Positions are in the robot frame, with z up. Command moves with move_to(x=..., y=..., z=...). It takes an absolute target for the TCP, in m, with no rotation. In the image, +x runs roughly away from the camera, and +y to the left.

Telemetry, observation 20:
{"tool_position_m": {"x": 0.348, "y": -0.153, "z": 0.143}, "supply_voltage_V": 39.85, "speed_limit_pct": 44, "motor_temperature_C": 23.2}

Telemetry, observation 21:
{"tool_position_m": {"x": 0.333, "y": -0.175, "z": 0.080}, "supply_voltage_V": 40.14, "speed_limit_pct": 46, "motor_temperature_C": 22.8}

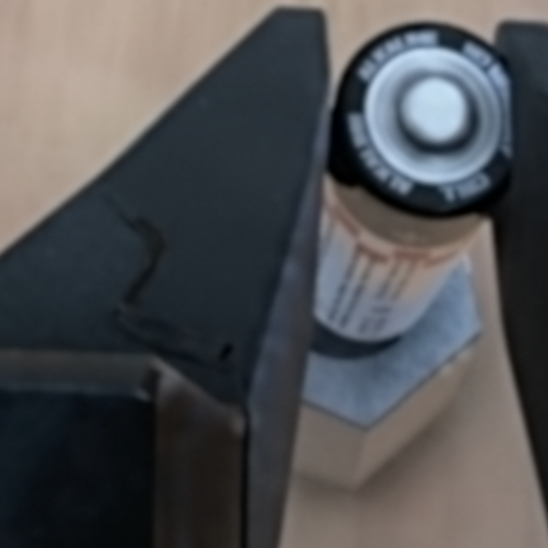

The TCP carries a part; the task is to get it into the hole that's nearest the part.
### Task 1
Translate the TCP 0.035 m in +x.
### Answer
move_to(x=0.368, y=-0.175, z=0.080)

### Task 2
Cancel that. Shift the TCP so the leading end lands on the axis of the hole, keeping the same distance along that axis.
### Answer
move_to(x=0.334, y=-0.173, z=0.080)

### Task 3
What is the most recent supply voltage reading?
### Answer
40.14 V

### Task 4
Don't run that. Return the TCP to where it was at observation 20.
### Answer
move_to(x=0.348, y=-0.153, z=0.143)
